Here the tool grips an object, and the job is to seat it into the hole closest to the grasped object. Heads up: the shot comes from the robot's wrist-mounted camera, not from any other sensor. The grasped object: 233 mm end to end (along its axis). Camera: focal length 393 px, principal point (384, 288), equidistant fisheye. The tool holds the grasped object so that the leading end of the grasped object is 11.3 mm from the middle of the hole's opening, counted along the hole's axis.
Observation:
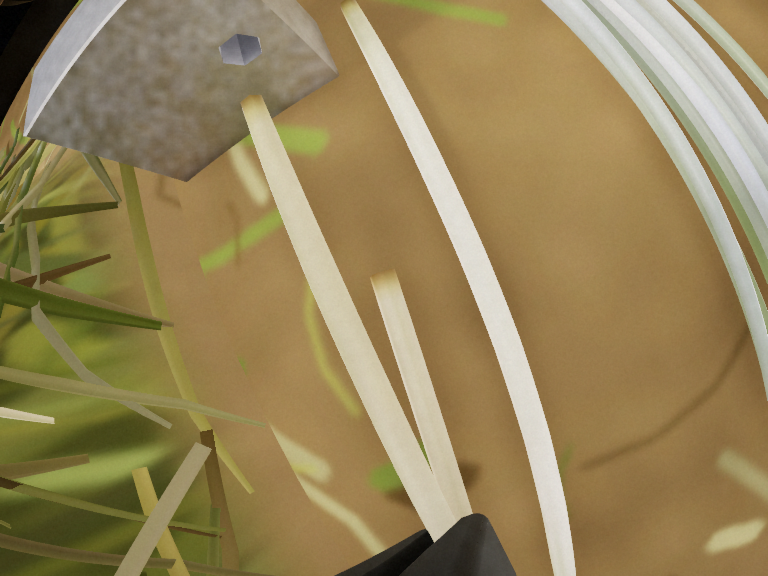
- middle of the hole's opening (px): (240, 50)
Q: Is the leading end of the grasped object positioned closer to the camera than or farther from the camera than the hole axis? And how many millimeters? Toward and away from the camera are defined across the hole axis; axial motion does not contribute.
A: 2 mm farther
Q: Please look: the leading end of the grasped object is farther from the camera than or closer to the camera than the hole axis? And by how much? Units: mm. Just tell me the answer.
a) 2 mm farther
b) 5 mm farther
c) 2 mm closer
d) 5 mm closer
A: a
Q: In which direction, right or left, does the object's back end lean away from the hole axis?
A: right
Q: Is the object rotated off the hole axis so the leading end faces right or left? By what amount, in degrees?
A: 6° left
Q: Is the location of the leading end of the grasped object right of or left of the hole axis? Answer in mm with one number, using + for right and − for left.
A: 0
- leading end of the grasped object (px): (251, 102)
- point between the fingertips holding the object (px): (468, 550)
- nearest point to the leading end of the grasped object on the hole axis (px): (251, 93)
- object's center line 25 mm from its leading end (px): (306, 229)
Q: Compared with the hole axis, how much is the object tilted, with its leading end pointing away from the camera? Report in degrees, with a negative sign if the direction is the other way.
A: -1
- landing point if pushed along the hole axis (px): (240, 58)
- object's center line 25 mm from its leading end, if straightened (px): (289, 234)
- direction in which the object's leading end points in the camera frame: [-0.44, -0.89, 0.11]
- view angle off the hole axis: 42°
